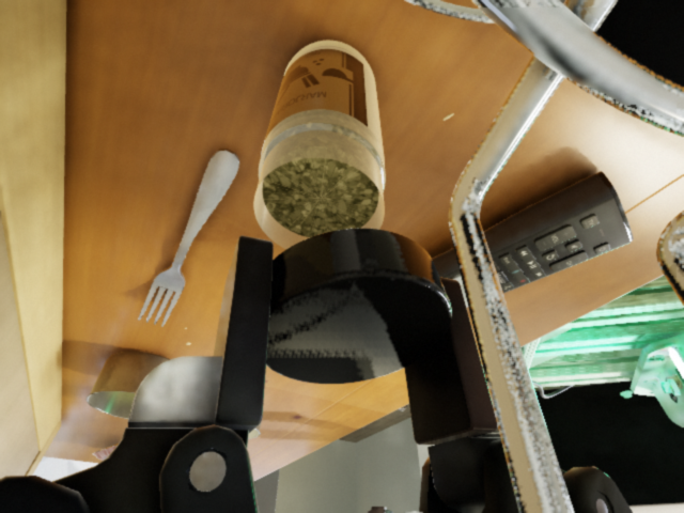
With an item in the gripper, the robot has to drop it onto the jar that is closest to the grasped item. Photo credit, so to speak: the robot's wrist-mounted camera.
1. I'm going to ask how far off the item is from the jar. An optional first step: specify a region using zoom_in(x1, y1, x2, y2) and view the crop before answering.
zoom_in(190, 120, 550, 480)
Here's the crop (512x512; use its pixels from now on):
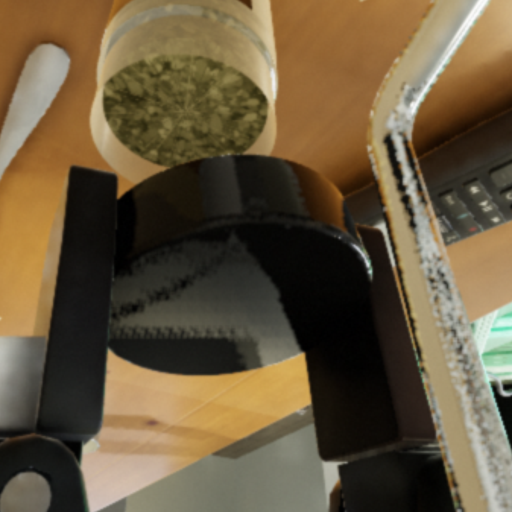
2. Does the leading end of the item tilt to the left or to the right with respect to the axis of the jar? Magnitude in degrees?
8 deg left
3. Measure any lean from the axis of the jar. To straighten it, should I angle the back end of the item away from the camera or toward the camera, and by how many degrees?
Away from the camera, 2 degrees
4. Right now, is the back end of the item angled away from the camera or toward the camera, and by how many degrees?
Toward the camera, 2 degrees
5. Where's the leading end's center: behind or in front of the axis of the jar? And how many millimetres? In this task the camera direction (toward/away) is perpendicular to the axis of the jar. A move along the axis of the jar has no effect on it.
0.4 mm behind
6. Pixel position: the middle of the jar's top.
(185, 111)
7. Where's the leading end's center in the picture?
(222, 250)
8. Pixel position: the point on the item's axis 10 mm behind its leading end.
(231, 298)
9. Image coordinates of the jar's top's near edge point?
(186, 37)
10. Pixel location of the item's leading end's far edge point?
(217, 317)
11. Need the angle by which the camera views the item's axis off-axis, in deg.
53
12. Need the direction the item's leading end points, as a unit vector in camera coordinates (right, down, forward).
[-0.14, -0.71, 0.69]
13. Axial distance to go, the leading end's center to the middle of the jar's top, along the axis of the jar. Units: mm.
37.3 mm
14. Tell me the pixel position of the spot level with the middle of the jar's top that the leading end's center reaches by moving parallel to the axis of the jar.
(223, 114)
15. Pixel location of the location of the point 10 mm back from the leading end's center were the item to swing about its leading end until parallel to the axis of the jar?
(222, 300)
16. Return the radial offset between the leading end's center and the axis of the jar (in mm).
8.5
